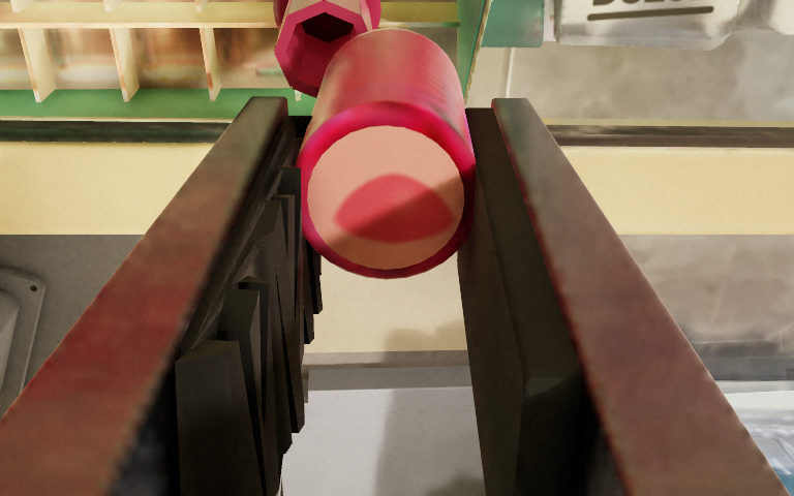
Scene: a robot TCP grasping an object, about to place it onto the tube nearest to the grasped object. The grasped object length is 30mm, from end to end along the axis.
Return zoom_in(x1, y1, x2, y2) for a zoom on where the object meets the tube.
zoom_in(190, 0, 550, 360)
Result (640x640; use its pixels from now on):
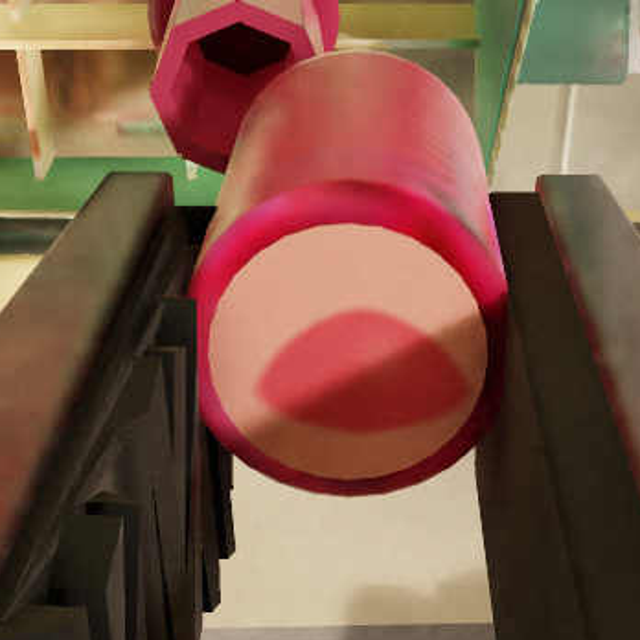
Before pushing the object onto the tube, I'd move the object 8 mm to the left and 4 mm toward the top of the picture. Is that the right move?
No. Swing the object's back end 4 deg to the right, pivoting on its leading end. Then make that move, and push it straight on.
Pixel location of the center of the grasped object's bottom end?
(357,173)
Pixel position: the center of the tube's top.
(241,93)
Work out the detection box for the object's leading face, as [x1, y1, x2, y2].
[233, 47, 481, 289]
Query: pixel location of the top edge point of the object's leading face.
(356,47)
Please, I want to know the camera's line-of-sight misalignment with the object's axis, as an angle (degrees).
17 deg
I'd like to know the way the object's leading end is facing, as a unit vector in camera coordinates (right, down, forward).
[0.01, -0.47, 0.88]
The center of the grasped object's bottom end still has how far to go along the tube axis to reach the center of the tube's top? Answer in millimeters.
Can't tell exactly when looking along the axis: probably 3 to 15 mm. A side view would settle it.
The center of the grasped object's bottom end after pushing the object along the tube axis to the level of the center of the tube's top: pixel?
(350,142)
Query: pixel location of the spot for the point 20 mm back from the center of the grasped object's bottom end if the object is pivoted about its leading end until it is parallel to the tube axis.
(379,280)
